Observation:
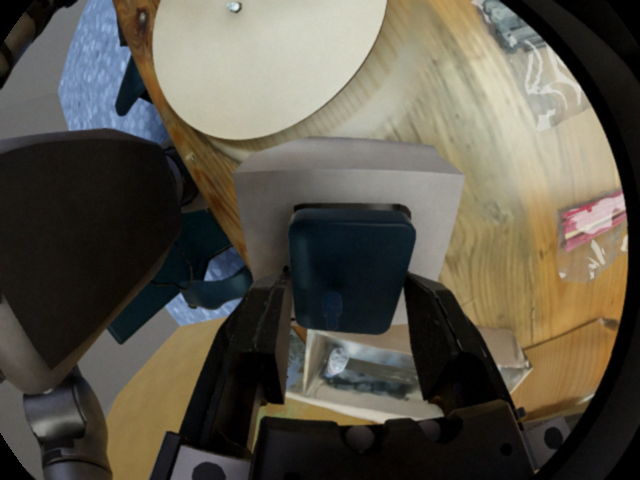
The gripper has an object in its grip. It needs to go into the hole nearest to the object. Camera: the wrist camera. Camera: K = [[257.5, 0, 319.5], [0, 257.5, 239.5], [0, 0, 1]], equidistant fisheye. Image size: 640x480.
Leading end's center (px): (347, 272)
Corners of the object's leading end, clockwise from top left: (290, 207), (411, 210), (388, 318), (297, 317)
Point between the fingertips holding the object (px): (347, 275)
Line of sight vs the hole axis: 39.7°
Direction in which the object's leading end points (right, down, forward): [0.03, -0.51, 0.86]
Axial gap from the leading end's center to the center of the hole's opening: 7.9 mm
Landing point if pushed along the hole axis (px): (346, 261)
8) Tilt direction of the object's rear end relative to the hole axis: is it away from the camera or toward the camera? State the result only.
Toward
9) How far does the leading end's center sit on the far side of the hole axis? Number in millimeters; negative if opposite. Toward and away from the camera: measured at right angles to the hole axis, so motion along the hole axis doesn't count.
-3.4
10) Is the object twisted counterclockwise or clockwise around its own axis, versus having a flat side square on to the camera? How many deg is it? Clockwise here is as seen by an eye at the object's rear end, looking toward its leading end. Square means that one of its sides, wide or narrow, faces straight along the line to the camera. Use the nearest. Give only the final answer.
Clockwise, 8.1°
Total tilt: 2.9°
